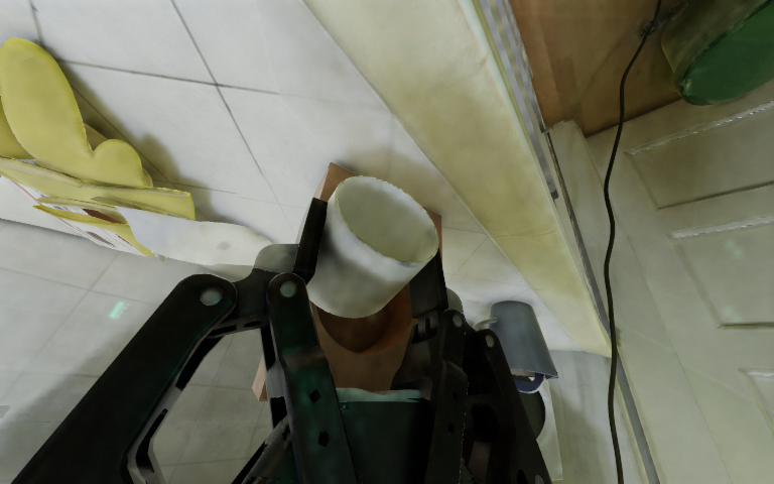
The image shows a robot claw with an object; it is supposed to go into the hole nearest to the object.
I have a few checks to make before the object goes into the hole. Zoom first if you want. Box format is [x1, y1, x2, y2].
[190, 140, 490, 440]
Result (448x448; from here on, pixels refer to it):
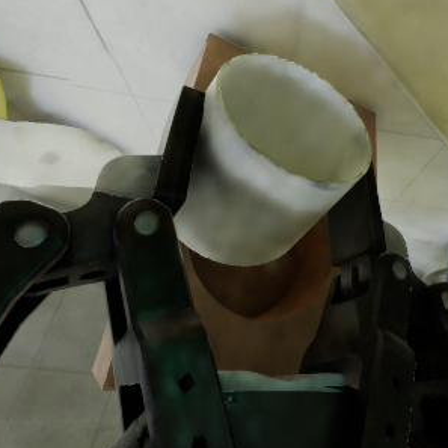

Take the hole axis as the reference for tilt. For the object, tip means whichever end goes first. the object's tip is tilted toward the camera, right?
yes

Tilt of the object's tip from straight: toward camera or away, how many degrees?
Toward, 7°

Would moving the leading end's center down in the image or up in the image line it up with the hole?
Down

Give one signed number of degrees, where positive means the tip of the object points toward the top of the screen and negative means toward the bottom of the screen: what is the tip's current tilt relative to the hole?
-10

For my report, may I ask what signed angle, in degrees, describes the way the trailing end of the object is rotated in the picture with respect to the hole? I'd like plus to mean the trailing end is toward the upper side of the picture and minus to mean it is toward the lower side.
+10°

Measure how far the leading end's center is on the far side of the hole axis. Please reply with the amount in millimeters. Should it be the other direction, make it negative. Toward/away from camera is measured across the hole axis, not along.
-9.0

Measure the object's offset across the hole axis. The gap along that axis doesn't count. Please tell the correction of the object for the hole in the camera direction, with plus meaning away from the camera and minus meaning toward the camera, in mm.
+9.0 mm
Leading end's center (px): (233, 197)
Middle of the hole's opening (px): (267, 239)
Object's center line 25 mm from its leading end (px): (261, 164)
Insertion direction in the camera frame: [-0.51, 0.36, 0.78]
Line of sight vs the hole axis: 29 degrees
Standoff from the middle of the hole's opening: 6.9 mm
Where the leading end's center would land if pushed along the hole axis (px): (227, 201)
